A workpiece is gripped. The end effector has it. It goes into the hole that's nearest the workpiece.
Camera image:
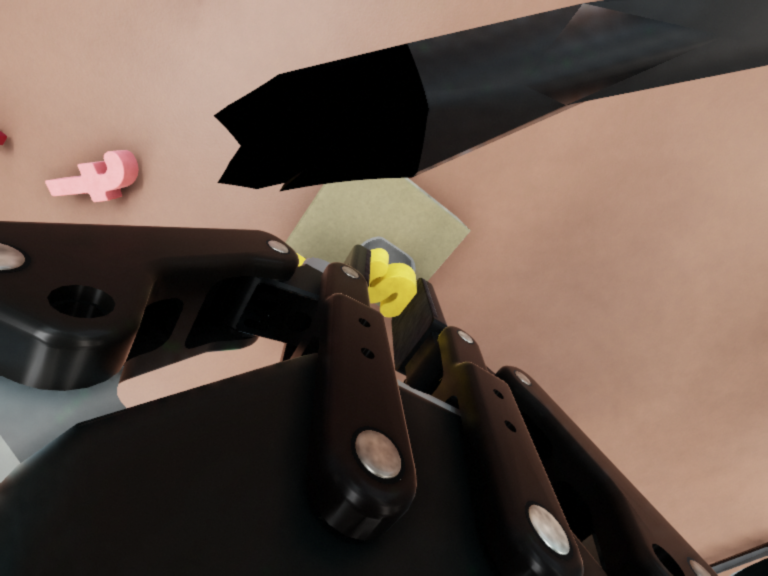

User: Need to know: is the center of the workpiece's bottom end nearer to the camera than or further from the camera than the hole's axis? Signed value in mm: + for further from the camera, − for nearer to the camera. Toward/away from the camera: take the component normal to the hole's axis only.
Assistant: -3
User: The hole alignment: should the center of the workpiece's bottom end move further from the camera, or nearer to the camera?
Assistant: Further
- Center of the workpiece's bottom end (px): (384, 276)
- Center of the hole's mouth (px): (383, 267)
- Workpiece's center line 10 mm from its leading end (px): (383, 289)
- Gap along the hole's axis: 16 mm
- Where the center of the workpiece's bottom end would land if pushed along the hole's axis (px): (383, 262)
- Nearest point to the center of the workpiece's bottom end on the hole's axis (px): (385, 282)
